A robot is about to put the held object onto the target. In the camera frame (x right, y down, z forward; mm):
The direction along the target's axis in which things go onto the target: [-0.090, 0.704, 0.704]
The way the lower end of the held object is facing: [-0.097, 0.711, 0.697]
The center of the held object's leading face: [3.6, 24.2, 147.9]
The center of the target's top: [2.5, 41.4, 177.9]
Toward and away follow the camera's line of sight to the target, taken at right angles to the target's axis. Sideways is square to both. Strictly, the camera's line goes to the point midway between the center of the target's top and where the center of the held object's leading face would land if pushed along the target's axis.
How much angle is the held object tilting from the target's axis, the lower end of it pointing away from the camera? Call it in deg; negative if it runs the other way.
-1

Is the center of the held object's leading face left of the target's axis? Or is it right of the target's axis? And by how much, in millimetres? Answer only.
0.4 mm left

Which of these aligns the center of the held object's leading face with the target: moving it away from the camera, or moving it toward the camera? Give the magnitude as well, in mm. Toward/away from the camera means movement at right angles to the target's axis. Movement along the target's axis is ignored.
9.3 mm away

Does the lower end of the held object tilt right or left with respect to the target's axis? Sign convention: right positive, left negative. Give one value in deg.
0
